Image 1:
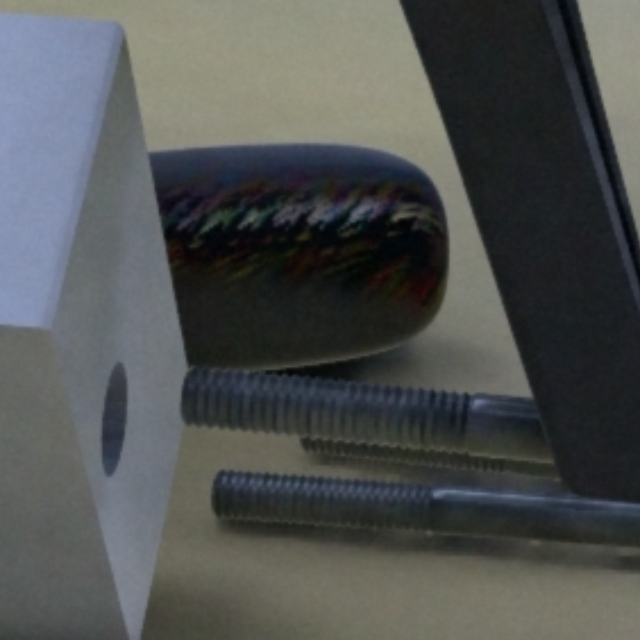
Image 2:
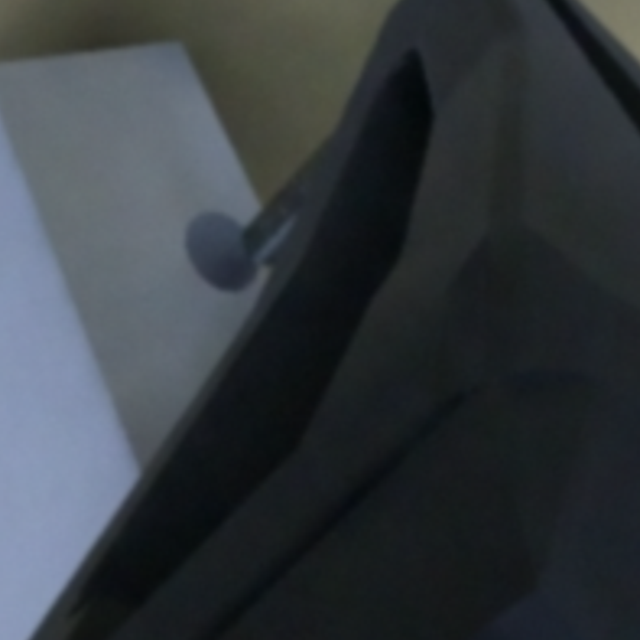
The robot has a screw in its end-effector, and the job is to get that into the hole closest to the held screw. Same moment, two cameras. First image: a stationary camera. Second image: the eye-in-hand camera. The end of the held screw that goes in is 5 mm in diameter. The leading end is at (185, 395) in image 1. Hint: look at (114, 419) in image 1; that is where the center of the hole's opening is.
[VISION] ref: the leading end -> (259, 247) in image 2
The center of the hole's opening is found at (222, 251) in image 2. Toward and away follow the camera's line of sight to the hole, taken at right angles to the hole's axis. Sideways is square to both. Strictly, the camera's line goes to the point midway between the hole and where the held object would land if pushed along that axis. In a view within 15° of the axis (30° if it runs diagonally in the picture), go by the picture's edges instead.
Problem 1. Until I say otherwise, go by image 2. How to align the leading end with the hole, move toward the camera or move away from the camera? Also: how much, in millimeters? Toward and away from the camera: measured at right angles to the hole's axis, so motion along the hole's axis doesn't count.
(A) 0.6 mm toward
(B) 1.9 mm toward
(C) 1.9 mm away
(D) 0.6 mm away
C
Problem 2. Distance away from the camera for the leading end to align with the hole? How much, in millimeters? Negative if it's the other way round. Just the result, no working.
+1.9
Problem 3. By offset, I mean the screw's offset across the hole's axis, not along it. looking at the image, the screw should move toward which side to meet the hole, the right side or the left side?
the left side
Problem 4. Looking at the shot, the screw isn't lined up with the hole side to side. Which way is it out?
Right
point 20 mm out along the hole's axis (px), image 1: (363, 438)
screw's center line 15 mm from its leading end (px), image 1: (373, 414)
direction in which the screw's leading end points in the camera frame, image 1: [-1.00, -0.10, 0.01]
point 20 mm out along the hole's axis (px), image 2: (324, 139)
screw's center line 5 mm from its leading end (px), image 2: (285, 218)
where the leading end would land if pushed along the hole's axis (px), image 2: (229, 279)
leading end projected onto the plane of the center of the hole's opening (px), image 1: (111, 389)
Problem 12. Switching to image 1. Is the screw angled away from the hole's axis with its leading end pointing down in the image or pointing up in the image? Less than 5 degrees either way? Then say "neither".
neither
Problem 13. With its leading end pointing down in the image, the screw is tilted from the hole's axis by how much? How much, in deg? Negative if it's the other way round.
-1.1
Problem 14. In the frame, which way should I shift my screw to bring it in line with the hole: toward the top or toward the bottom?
bottom
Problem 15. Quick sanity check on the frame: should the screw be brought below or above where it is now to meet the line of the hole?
Below
